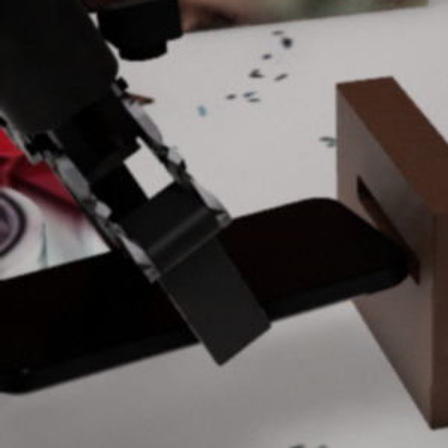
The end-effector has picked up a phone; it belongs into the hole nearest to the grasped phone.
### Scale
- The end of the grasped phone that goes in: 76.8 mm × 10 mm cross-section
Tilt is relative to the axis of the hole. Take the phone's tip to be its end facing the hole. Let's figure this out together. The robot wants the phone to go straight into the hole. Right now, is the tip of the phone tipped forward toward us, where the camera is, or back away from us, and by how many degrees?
Back away from us, 7 degrees.
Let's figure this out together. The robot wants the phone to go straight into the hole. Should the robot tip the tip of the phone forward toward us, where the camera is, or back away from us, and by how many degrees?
Forward toward us, 7 degrees.
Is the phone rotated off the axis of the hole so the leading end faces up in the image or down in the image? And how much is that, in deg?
Up, 6°
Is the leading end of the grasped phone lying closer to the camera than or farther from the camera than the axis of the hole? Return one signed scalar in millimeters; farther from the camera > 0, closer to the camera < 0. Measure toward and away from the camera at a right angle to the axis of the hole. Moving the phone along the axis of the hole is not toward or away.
-1.4
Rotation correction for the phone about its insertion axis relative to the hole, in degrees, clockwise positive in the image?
+5
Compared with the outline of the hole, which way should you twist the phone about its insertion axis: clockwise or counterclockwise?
Twist it clockwise.
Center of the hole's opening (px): x=387, y=228
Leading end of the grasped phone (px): x=373, y=234
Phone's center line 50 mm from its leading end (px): x=254, y=267
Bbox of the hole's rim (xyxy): [357, 173, 420, 289]
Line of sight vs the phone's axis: 68°
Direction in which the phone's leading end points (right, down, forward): [0.89, -0.24, 0.39]
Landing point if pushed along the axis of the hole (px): x=388, y=232
